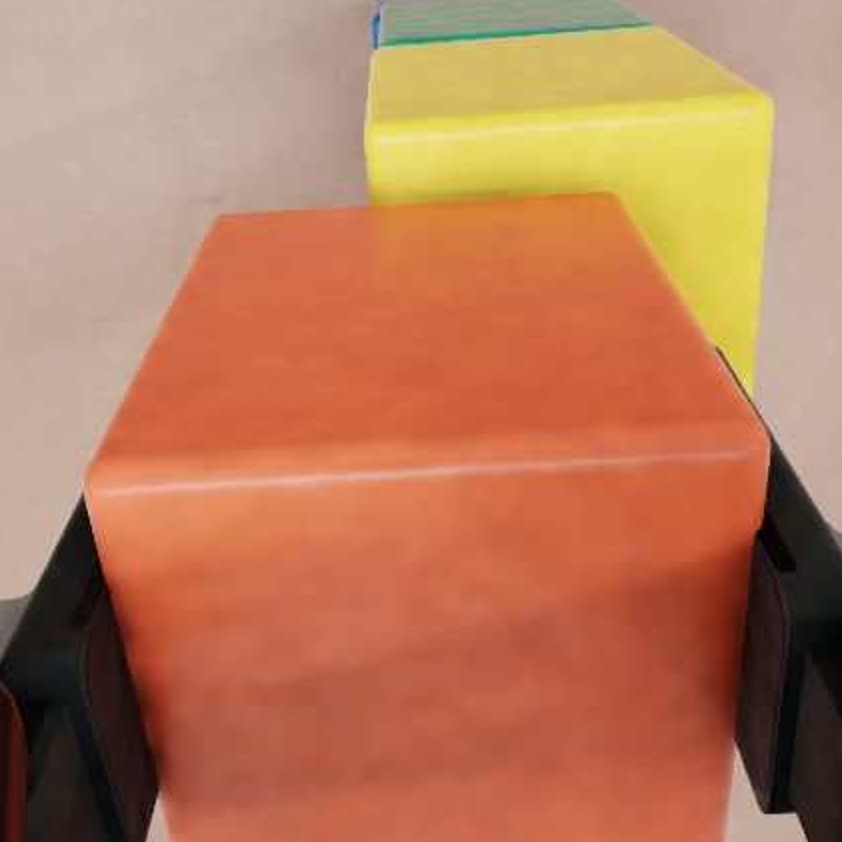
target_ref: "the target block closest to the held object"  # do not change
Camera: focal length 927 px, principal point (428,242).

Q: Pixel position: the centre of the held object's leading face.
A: (426,376)
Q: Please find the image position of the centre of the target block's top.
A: (573,293)
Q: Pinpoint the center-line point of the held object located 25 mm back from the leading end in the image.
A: (432,500)
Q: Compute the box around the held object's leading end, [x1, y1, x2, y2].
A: [210, 186, 620, 539]
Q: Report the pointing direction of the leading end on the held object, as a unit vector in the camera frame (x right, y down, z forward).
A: [-0.03, -0.40, 0.92]
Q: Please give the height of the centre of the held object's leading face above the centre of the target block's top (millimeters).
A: 2
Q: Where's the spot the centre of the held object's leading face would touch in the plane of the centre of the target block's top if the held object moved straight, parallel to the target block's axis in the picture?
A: (425,369)
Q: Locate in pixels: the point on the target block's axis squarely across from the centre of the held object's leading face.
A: (575,300)
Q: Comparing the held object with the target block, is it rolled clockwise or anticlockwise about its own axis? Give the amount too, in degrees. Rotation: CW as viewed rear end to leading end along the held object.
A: 1.0° clockwise
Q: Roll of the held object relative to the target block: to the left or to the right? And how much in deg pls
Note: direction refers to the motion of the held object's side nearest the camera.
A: 1.0° right
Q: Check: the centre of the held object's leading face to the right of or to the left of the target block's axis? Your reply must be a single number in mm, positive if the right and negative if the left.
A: -21
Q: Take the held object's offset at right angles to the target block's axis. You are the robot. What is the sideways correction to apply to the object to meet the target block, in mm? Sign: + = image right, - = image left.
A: +21 mm
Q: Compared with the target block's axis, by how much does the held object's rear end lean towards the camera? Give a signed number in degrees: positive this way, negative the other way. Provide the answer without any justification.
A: -0.5
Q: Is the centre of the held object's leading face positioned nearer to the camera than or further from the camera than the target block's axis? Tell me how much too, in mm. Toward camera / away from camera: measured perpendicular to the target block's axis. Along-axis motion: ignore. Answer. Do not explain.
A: 6 mm further
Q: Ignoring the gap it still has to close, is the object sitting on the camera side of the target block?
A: No
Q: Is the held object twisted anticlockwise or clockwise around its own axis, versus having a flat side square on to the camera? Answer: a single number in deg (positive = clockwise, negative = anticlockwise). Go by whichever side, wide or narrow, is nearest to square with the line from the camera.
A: -0.6
